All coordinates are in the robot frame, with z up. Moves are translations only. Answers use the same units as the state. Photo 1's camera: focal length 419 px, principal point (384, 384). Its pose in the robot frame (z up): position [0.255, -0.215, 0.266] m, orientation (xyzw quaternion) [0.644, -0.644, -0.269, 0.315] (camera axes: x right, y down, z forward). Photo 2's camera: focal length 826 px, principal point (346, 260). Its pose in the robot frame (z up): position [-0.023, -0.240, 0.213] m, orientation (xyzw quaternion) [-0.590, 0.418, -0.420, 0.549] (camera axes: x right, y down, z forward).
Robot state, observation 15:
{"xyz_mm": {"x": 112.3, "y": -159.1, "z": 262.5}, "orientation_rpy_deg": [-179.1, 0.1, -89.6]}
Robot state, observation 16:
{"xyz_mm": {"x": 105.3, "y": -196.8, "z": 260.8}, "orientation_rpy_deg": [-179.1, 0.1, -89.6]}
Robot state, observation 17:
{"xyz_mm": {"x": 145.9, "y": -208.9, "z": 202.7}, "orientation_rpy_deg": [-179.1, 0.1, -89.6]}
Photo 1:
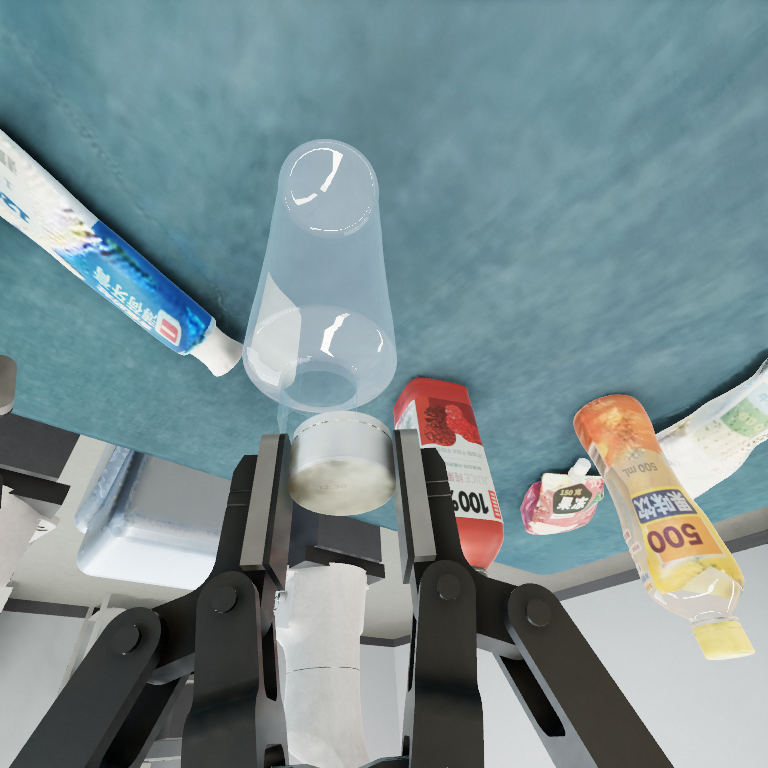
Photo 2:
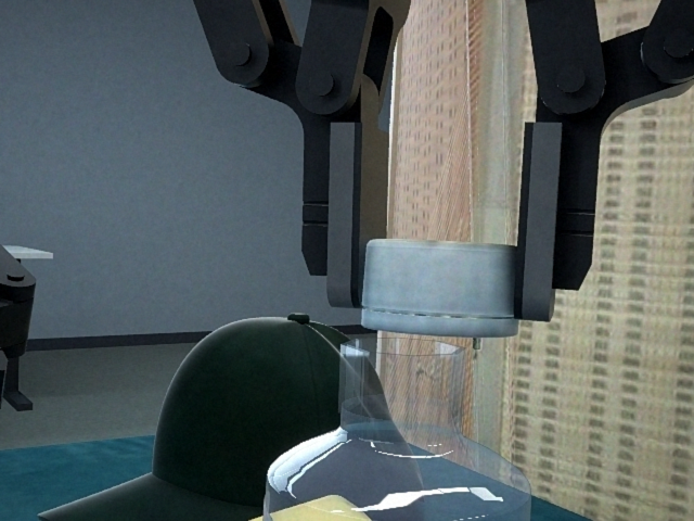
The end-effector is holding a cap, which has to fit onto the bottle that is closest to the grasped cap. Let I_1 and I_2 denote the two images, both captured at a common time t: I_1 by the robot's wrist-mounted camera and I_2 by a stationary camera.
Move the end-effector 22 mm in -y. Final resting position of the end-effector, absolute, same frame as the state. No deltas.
{"x": 145.9, "y": -230.9, "z": 202.7}

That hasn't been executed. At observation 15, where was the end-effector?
{"x": 112.3, "y": -159.1, "z": 262.5}

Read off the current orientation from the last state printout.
[-179.1, 0.1, -89.6]
